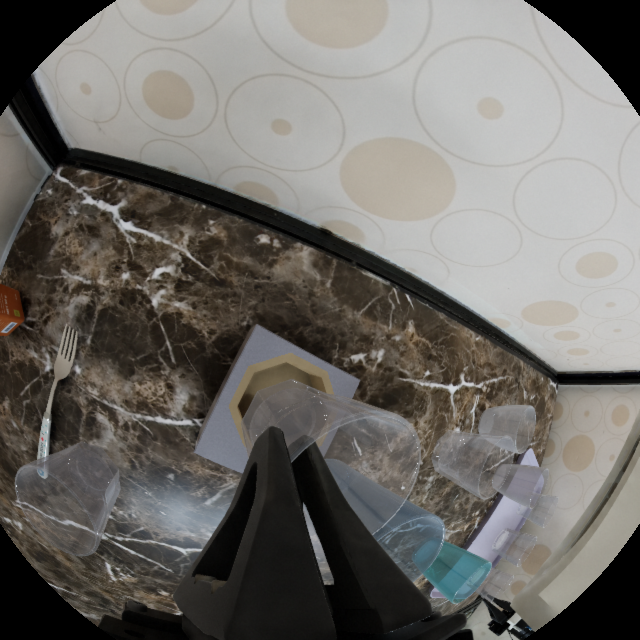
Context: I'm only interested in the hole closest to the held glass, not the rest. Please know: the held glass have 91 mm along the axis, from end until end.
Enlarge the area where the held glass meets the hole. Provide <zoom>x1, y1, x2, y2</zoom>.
<zoom>180, 310, 400, 530</zoom>
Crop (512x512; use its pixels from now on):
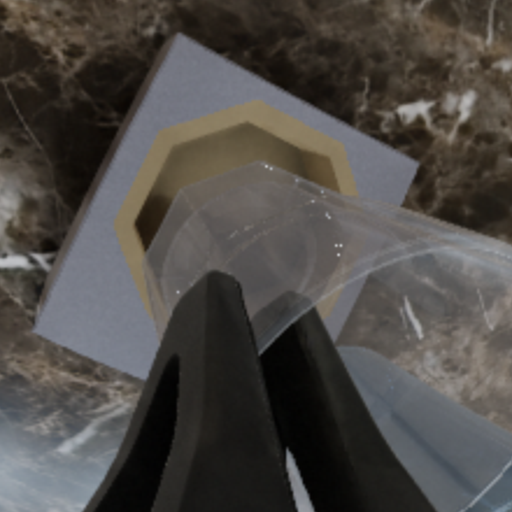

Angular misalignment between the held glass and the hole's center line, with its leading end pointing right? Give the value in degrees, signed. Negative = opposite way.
-6

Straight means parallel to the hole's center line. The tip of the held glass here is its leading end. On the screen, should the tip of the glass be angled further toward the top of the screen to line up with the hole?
No

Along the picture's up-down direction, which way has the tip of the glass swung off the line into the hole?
Upward

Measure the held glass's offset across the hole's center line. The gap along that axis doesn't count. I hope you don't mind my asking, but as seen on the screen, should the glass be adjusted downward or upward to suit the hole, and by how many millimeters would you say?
Upward, 8.1 mm

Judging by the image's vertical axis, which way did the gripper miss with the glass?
Down

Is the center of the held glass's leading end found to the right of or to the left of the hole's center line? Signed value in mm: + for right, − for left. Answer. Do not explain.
-2.0

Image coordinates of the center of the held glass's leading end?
x=247, y=261

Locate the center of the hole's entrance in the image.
x=247, y=231

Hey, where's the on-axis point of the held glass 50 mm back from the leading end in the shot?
x=314, y=338

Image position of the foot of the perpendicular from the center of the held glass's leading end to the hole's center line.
x=252, y=236

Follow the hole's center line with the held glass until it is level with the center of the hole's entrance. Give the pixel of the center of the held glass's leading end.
x=242, y=255

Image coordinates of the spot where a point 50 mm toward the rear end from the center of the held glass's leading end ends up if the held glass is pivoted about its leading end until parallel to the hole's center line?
x=295, y=314
